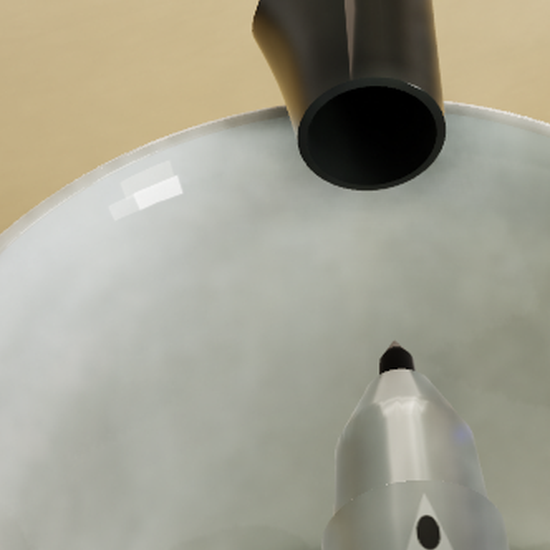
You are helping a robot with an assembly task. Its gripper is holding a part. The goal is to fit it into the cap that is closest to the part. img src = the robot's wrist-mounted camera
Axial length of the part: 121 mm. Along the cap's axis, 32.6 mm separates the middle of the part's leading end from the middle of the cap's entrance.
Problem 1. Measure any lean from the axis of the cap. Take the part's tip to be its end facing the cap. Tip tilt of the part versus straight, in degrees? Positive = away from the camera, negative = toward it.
+5°
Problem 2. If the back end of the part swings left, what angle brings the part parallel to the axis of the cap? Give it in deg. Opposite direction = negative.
0
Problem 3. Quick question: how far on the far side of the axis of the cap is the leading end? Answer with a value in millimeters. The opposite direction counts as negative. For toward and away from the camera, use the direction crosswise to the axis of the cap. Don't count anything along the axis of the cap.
-3.4
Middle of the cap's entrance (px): (372, 136)
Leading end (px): (394, 339)
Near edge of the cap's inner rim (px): (366, 85)
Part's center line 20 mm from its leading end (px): (410, 503)
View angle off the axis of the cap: 41°
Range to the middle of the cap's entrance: 16.5 cm
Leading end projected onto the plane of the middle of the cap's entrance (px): (369, 112)
